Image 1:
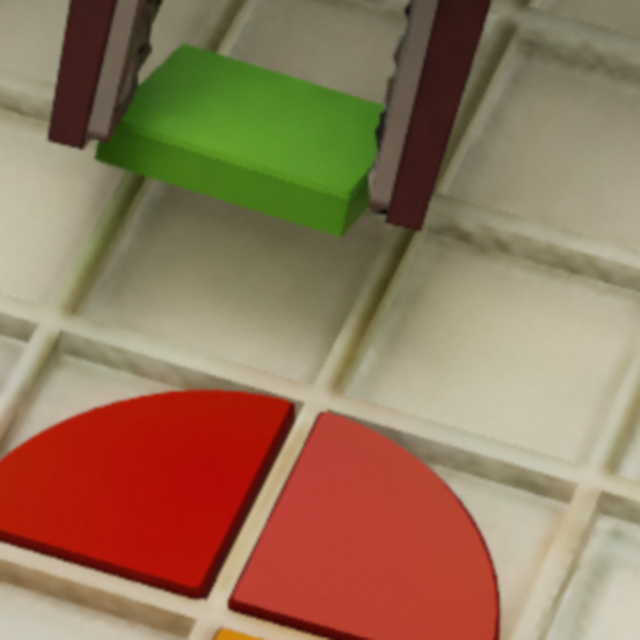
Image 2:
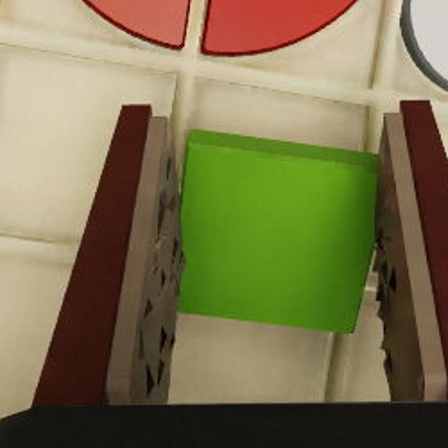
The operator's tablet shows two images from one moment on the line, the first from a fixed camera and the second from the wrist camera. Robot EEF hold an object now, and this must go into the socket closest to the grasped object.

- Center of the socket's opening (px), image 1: (240, 256)
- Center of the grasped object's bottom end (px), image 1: (254, 157)
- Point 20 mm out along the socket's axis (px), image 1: (239, 118)
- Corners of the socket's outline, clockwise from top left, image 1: (170, 133), (408, 201), (314, 386), (68, 314)
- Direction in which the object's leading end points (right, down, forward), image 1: [-0.22, 0.89, 0.40]
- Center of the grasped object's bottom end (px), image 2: (274, 227)
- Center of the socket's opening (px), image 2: (268, 182)
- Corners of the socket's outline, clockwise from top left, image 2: (193, 75), (371, 105), (342, 286), (163, 261)
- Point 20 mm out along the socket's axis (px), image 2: (288, 192)
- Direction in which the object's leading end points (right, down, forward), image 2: [0.01, -0.46, 0.89]
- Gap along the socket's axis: 8.9 mm
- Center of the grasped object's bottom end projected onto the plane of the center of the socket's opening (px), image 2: (266, 220)
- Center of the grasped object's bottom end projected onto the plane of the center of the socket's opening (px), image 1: (254, 218)
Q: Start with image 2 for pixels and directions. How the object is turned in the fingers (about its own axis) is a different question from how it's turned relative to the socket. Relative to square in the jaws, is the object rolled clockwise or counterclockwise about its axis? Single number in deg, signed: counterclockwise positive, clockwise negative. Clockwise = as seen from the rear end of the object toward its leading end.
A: -9.7
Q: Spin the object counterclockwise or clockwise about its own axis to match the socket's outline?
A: Clockwise
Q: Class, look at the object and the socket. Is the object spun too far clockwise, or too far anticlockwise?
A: anticlockwise
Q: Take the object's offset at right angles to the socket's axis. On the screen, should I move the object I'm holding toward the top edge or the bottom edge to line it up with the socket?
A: top
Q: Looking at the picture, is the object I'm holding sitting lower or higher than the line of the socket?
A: lower
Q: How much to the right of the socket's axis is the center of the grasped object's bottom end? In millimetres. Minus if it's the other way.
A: -0.3
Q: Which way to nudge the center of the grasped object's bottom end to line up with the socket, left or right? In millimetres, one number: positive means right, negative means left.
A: 0.3
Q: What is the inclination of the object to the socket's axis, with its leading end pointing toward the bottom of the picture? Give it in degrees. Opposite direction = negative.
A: -25.5
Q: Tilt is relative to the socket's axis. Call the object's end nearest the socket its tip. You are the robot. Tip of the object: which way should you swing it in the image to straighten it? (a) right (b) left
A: b
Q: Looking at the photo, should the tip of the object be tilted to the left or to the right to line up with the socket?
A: To the left.
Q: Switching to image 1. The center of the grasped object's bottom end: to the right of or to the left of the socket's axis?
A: Right
